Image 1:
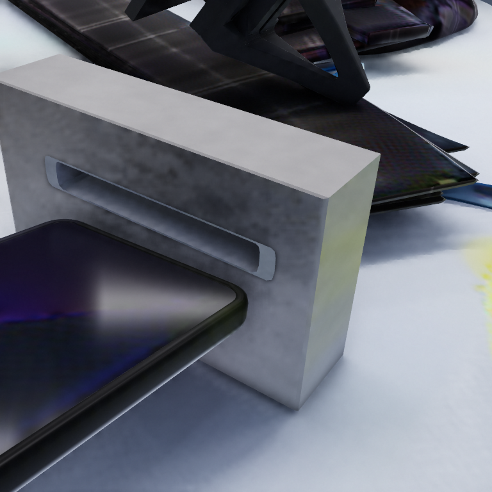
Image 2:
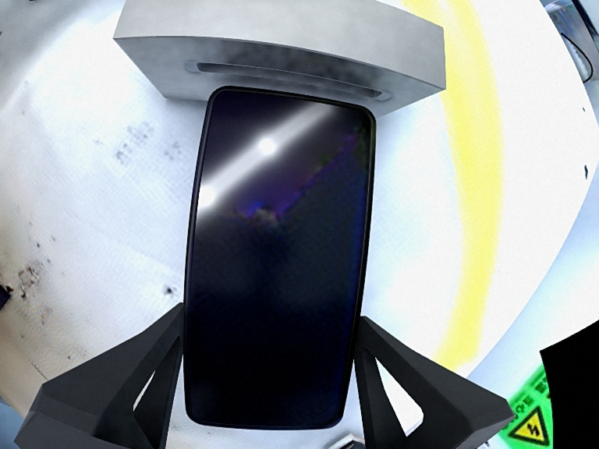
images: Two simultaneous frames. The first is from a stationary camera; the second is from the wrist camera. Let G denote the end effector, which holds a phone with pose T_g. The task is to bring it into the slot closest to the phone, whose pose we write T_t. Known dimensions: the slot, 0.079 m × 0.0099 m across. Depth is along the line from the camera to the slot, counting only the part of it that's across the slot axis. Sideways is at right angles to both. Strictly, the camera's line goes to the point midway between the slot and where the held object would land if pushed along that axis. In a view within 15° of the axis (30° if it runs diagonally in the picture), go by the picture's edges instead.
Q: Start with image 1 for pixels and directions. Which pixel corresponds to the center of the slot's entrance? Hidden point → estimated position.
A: [149, 213]

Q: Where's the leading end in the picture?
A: [154, 261]

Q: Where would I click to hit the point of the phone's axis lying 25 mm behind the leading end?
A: [94, 290]

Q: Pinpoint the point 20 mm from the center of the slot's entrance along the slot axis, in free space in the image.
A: [102, 242]

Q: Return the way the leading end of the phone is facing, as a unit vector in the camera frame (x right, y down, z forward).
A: [0.56, -0.31, 0.77]

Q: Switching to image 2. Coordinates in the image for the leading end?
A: [295, 96]

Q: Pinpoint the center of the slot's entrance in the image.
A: [292, 77]

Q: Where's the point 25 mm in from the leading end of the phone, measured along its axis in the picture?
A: [290, 146]

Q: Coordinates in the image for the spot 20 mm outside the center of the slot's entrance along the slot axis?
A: [286, 122]

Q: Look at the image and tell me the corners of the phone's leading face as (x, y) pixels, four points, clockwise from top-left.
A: [220, 83], [370, 106], [364, 112], [221, 91]

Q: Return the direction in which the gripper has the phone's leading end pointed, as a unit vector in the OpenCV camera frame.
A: [0.10, -0.99, 0.03]

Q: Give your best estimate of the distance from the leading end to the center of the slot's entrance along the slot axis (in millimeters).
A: 3.5

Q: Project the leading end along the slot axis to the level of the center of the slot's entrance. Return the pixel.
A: [296, 89]

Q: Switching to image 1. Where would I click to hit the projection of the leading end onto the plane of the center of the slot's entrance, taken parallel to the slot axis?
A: [161, 255]

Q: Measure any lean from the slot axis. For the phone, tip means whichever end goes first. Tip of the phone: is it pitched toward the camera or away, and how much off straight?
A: Away, 5.0°

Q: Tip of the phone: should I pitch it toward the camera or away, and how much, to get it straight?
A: Toward, 5.0°

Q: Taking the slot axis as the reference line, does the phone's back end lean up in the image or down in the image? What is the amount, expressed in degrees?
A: 6.8° up

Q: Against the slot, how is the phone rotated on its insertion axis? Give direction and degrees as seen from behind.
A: Anticlockwise 3.3°

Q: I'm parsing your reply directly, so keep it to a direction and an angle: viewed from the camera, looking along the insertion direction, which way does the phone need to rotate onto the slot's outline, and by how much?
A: clockwise 3.3°

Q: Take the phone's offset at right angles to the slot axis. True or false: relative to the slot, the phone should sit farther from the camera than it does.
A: False

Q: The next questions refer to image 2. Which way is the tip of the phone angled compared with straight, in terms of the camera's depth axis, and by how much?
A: Away from the camera, 8.4°

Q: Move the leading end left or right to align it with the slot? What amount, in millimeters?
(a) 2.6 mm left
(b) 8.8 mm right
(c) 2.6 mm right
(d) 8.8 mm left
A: a

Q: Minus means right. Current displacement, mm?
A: -2.6 mm
